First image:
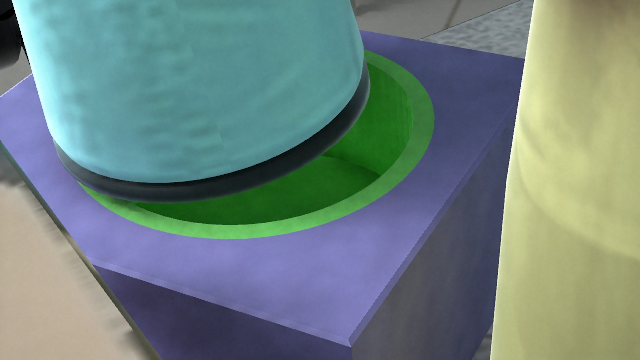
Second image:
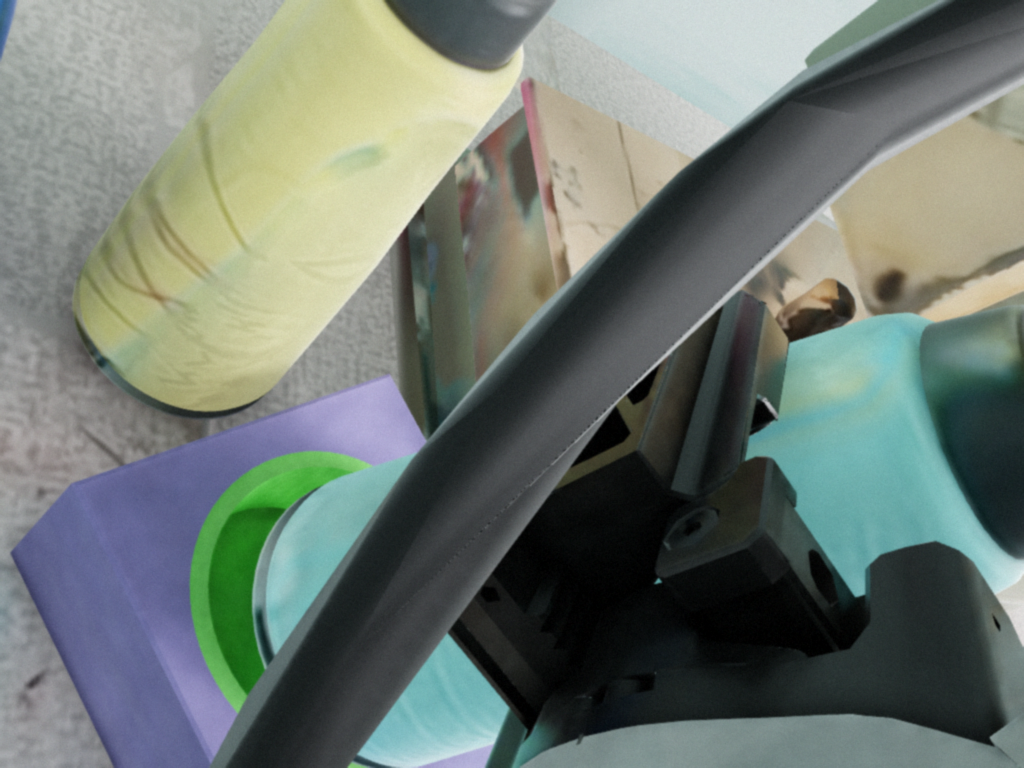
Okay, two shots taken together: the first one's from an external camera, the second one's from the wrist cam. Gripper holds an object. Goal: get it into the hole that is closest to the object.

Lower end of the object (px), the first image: (208, 109)
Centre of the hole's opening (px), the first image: (244, 124)
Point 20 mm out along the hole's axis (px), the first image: (232, 45)
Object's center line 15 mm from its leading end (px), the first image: (190, 50)
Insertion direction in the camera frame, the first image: [0.10, 0.80, 0.59]
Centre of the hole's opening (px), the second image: (346, 603)
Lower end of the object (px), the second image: (376, 618)
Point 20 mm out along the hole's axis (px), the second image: (388, 581)
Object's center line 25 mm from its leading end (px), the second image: (439, 599)
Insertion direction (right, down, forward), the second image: [-0.63, 0.43, 0.65]
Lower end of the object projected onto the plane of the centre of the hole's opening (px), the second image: (367, 622)
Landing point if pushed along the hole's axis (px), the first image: (211, 125)

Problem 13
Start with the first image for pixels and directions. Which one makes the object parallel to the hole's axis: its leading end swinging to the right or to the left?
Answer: Left

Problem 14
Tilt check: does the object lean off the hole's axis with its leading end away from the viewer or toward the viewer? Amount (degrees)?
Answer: 2.2 deg toward

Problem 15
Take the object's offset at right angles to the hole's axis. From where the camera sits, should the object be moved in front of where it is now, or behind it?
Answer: in front

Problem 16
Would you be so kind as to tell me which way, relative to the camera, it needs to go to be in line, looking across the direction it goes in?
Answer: Toward the camera

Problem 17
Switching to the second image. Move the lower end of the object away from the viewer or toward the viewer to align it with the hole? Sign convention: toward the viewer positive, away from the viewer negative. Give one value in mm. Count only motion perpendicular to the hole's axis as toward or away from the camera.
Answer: 3.5

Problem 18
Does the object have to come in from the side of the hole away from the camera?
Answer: Yes
